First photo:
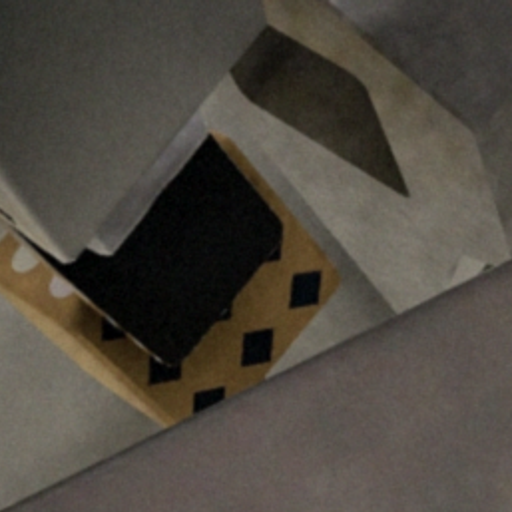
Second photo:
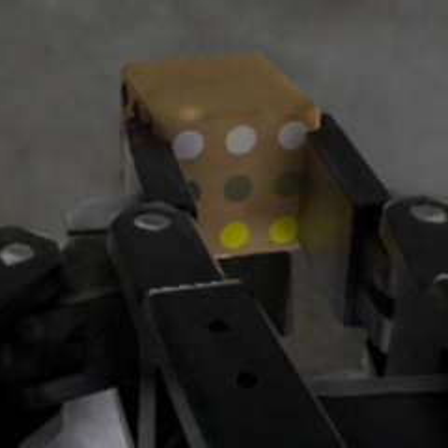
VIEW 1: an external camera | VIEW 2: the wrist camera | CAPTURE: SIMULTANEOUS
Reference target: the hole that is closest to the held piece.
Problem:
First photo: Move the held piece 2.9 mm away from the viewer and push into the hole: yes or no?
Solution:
No. Turn the held piece 22 degrees clockwise, as seen from its tail end. Then make that move, and guide it straight in.
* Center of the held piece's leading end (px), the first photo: (225, 178)
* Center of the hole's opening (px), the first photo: (296, 89)
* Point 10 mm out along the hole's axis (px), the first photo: (248, 147)
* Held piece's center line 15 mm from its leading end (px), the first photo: (149, 268)
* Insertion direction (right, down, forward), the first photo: [0.62, -0.77, 0.12]
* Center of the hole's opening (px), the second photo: (213, 283)
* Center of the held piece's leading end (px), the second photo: (207, 220)
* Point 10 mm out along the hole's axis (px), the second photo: (215, 240)
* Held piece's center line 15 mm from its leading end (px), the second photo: (211, 151)
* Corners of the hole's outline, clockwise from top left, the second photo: (145, 237), (290, 251), (294, 337), (125, 319)
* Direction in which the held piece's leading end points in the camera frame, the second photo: [0.01, 0.92, 0.40]
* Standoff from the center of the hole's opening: 15.6 mm
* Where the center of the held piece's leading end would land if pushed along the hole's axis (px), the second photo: (203, 288)
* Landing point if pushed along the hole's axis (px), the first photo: (302, 86)
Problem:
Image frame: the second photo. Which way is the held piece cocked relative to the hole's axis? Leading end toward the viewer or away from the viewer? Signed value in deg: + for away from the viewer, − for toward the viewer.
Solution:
1
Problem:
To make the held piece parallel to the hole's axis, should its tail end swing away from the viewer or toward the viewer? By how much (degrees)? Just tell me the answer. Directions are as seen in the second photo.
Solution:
Away, 1 degree
